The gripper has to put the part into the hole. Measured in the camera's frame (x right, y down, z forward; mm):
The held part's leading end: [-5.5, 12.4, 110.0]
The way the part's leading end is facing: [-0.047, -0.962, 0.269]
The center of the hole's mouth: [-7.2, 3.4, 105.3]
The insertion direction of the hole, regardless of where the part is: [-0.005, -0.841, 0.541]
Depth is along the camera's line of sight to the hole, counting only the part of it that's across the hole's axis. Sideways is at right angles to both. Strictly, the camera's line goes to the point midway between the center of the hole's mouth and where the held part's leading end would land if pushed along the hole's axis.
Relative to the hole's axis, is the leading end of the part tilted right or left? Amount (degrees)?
4 deg left
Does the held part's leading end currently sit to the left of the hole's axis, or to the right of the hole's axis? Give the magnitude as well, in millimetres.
2.2 mm right
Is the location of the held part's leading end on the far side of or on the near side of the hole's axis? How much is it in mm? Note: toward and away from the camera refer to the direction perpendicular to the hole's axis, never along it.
8.8 mm to the far side
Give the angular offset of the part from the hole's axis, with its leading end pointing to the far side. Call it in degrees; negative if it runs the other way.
-17
